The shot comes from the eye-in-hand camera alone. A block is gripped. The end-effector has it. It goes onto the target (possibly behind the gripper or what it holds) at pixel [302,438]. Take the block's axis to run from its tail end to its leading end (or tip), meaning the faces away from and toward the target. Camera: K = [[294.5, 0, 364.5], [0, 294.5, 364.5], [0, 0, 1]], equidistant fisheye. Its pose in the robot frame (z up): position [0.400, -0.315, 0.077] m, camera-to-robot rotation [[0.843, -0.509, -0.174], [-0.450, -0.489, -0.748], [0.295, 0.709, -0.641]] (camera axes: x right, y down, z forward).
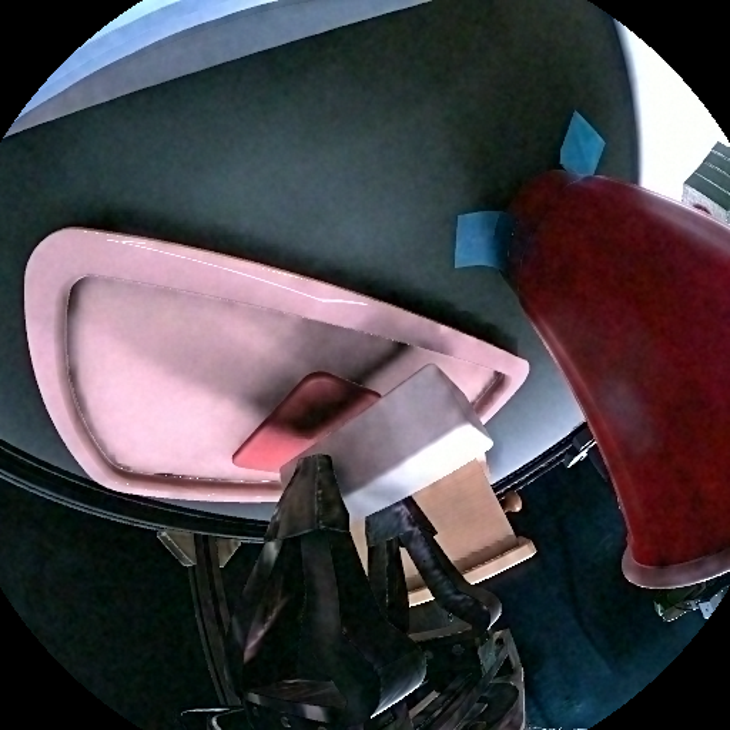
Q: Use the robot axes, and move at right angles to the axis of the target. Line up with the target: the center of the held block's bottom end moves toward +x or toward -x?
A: -x
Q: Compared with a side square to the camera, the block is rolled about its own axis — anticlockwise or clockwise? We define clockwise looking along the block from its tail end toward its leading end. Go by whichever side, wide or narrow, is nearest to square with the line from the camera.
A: Anticlockwise
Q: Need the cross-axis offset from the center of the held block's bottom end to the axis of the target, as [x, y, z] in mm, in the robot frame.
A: [-34.1, -8.1, 0.0]
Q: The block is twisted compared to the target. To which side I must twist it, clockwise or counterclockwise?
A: Counterclockwise
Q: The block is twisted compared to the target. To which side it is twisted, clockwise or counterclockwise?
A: Clockwise
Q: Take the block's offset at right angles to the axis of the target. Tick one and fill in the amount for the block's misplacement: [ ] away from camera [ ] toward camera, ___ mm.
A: Toward camera, 22 mm
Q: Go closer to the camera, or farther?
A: Farther.
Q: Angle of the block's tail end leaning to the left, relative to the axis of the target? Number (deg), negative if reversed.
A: 1
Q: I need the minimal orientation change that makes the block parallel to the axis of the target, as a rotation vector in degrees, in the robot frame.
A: [1, 0, 0]
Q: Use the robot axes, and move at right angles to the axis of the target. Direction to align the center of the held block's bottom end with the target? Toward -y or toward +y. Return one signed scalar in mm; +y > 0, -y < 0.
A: -8
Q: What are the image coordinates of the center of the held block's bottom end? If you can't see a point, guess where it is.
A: (368, 431)
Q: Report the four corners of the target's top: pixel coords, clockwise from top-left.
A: (315, 372), (391, 401), (295, 476), (227, 466)
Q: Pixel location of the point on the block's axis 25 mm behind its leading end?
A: (390, 491)
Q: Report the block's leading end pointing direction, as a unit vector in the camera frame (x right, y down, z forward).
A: [-0.28, -0.70, 0.66]
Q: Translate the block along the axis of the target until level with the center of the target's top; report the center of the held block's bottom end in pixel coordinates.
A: (355, 396)
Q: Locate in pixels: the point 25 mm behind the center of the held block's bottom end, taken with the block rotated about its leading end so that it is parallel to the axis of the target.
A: (390, 491)
